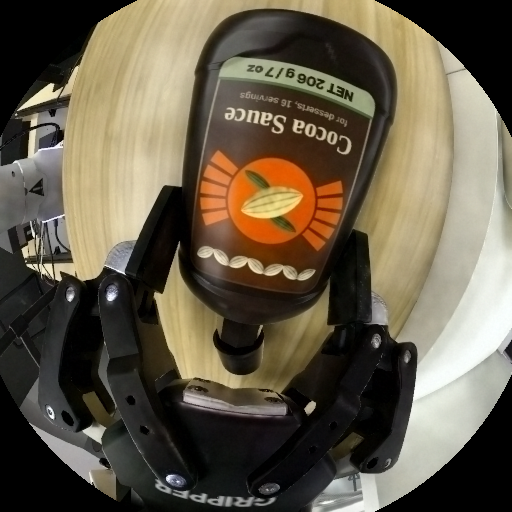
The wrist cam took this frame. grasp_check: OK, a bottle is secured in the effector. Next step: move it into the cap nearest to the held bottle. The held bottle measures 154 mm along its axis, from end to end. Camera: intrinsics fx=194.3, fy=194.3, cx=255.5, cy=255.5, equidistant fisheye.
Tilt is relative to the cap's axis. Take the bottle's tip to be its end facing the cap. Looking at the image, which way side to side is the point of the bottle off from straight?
Left
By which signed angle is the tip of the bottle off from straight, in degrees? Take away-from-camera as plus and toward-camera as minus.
+5.3°
